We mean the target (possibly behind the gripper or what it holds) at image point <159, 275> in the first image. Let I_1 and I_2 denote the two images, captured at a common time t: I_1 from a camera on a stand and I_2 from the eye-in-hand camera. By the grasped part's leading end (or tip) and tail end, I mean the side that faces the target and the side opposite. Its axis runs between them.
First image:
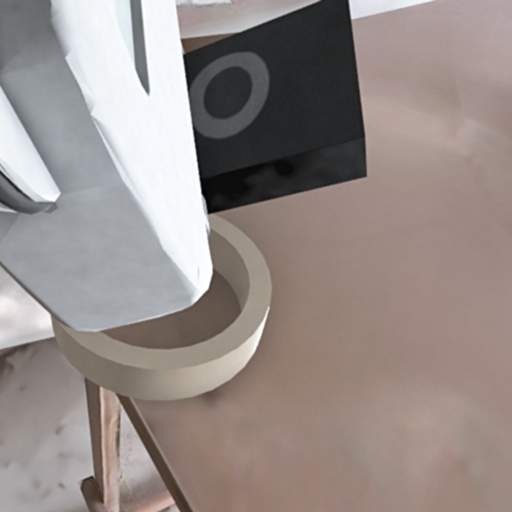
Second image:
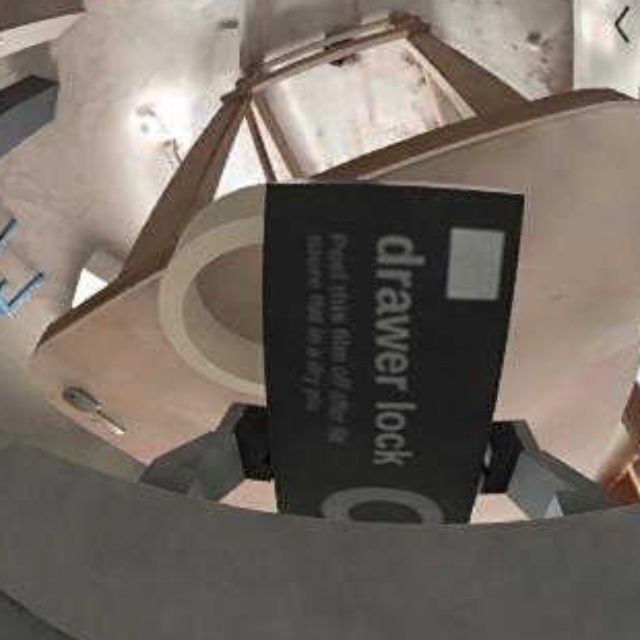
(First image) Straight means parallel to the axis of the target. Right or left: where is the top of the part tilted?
left

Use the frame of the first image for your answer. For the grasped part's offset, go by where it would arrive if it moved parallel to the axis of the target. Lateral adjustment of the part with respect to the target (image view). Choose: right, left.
Left

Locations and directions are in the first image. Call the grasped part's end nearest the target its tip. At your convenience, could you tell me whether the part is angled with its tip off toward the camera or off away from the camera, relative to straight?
Away

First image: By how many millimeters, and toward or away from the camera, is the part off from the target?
28.8 mm away from the camera.

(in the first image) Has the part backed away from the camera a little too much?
Yes

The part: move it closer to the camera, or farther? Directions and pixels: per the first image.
Closer
